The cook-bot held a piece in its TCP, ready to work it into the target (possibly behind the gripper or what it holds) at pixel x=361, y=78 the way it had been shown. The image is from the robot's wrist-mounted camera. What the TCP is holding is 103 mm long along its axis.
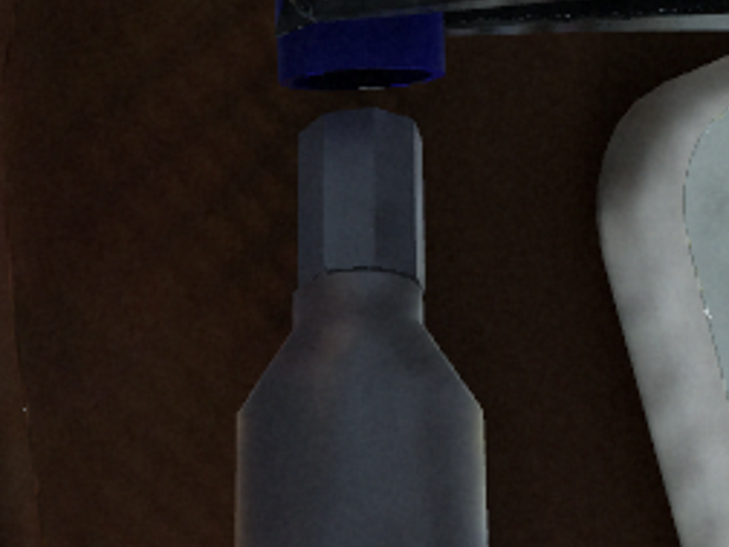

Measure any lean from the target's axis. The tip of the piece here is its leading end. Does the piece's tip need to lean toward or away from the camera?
It needs to lean toward the camera.
